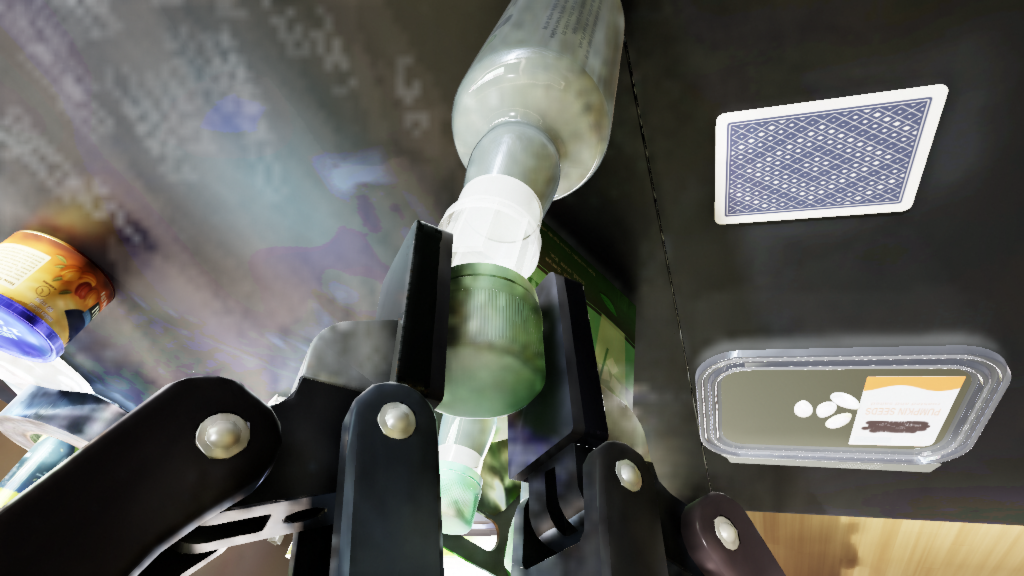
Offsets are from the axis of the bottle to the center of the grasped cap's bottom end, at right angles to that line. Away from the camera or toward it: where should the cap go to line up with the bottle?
Toward it

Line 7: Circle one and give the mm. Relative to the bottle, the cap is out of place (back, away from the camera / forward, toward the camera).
Back, away from the camera, 1.3 mm

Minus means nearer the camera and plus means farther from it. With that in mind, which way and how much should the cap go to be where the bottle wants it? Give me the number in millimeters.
-1.3 mm

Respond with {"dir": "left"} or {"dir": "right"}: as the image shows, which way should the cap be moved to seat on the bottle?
{"dir": "left"}

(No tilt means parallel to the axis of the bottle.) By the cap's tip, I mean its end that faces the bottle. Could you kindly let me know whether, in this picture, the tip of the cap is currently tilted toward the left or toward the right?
The tip is tilted toward the left.

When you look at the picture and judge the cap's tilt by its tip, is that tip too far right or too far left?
The tip is too far left.

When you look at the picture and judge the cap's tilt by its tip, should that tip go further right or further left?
The tip should go further right.

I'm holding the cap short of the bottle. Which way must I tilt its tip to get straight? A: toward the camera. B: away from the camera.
A
